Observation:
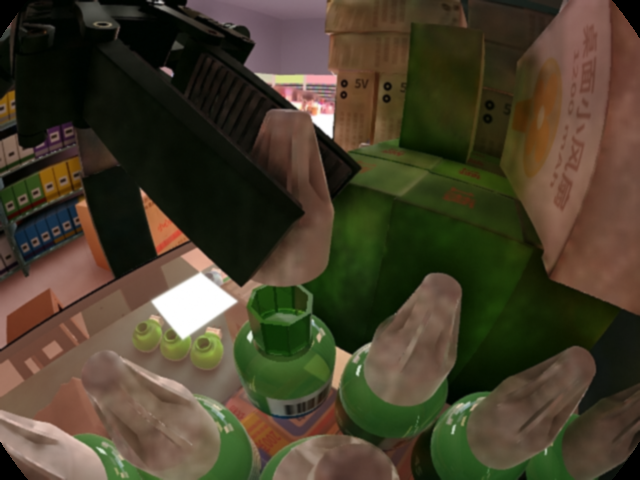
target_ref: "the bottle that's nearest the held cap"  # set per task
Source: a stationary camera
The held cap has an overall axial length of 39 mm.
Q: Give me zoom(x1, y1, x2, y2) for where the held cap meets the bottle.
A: zoom(110, 20, 450, 360)
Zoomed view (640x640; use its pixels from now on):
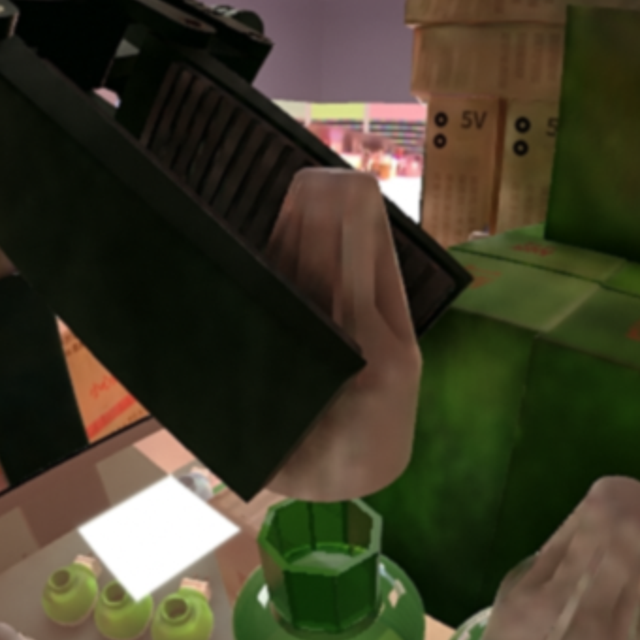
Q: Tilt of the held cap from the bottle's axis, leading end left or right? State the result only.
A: Left
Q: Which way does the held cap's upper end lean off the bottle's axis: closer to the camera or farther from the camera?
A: Closer
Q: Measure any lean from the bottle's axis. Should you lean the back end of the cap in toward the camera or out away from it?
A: away
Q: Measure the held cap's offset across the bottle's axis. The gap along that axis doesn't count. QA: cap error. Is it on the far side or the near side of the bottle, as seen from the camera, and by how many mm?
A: Far side, 1.6 mm
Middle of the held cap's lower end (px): [321, 442]
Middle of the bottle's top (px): [319, 528]
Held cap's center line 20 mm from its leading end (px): [326, 317]
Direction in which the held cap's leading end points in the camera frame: [-0.11, 0.84, 0.53]
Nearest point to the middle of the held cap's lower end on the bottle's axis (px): [314, 448]
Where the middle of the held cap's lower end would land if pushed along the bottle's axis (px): [326, 522]
